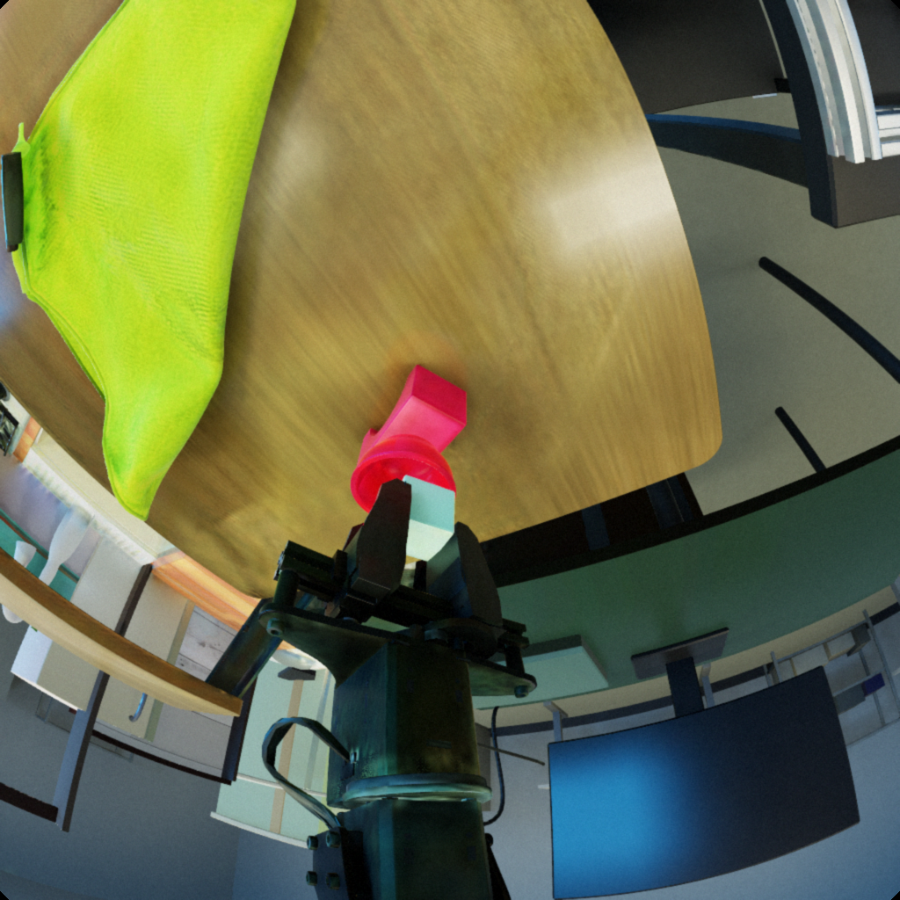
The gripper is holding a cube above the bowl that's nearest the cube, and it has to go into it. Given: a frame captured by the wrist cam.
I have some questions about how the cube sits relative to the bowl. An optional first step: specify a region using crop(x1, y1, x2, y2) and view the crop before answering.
crop(320, 410, 520, 610)
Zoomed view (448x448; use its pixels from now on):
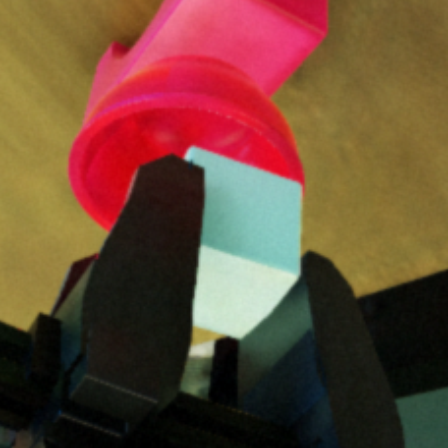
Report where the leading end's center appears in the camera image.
(224, 200)
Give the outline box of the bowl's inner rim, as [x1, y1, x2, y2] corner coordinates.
[80, 108, 292, 251]
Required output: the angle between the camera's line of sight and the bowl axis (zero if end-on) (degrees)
48
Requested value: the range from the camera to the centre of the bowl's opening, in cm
19.2 cm
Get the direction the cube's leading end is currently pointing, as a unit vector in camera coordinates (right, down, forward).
[0.02, -0.66, 0.75]
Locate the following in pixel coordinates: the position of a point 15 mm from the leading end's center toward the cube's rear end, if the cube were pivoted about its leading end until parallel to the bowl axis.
(218, 260)
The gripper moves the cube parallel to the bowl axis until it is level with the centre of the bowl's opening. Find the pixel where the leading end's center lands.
(225, 190)
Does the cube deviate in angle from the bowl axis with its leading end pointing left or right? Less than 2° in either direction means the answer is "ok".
ok
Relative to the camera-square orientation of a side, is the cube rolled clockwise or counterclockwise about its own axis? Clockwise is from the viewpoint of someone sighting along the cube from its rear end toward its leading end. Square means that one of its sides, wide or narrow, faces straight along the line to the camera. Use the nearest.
clockwise
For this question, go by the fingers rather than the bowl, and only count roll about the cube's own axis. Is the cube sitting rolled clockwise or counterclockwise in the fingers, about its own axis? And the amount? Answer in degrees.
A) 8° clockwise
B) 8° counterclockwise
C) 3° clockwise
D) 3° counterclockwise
B
